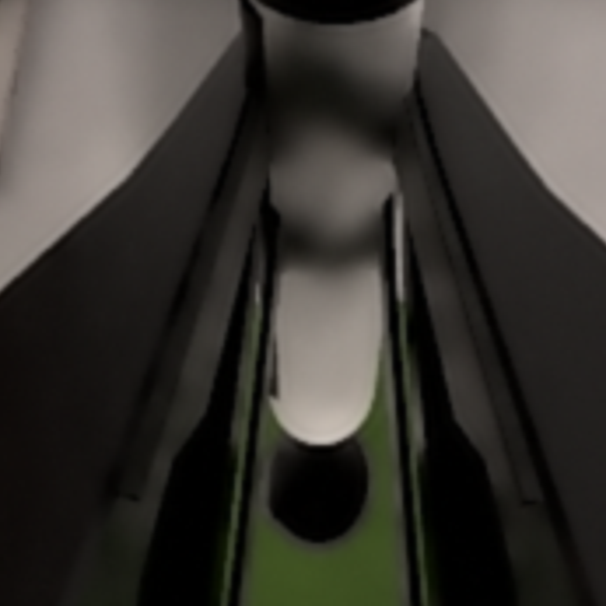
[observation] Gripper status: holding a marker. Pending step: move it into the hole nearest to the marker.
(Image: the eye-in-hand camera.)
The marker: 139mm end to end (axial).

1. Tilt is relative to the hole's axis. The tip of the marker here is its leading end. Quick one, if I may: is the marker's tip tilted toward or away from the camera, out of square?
Away

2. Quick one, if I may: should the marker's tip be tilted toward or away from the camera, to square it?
Toward

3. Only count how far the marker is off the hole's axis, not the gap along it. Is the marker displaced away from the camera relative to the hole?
Yes
